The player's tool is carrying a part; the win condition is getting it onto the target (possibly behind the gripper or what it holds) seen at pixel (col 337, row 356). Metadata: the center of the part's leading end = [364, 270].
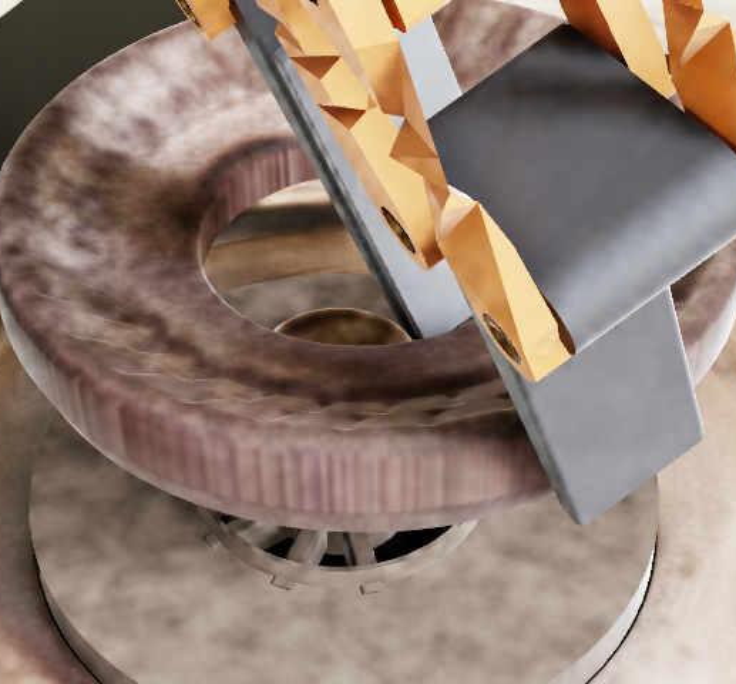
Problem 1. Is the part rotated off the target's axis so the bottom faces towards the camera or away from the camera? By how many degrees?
away, 1°
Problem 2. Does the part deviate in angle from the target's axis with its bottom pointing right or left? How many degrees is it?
0°
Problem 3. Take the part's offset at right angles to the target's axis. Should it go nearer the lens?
Yes
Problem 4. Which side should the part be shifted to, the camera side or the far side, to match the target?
The camera side, 11.7 mm.
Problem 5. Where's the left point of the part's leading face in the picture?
[22, 279]
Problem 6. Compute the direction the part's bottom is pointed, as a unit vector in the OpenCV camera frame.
[0.06, 0.74, 0.67]
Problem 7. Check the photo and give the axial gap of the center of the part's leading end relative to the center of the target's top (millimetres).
8.8 mm
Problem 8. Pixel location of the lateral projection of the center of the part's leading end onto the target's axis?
[336, 316]
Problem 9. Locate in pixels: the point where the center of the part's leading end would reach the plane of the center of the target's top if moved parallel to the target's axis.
[364, 310]
